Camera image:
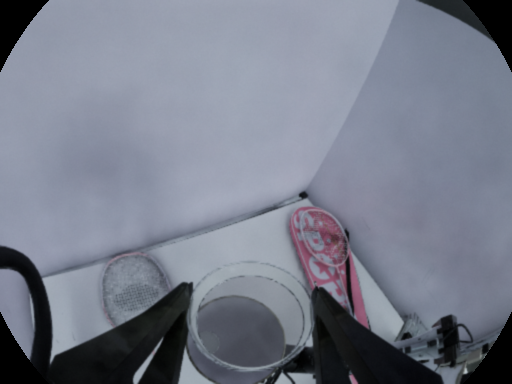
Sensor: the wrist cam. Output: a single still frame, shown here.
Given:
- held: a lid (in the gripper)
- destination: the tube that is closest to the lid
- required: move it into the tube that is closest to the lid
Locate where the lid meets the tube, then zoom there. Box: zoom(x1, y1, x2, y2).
zoom(120, 174, 330, 384)
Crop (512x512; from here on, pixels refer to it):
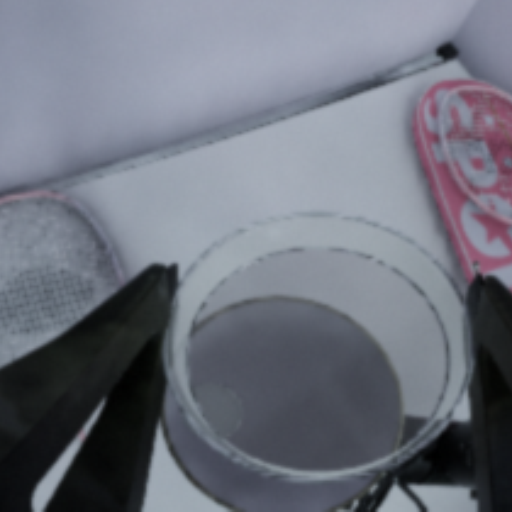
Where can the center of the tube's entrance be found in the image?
(287, 408)
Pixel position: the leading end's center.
(317, 352)
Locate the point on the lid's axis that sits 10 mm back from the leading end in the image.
(318, 336)
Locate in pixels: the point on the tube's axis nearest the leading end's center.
(303, 406)
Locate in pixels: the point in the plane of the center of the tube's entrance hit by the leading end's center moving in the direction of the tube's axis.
(299, 361)
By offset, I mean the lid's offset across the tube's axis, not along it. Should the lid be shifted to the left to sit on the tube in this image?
Yes
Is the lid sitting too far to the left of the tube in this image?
No
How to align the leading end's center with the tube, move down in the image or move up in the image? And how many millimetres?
Down, 13 mm
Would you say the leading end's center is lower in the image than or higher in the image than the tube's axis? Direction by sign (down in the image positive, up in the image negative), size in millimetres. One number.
-13
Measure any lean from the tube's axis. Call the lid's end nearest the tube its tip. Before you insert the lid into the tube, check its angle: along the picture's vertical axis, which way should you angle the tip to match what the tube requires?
Up
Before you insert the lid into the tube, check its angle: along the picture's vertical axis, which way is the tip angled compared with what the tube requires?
Down
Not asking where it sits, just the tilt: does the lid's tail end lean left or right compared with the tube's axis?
Left
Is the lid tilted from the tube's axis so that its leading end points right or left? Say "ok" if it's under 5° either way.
Right
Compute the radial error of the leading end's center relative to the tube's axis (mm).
14 mm
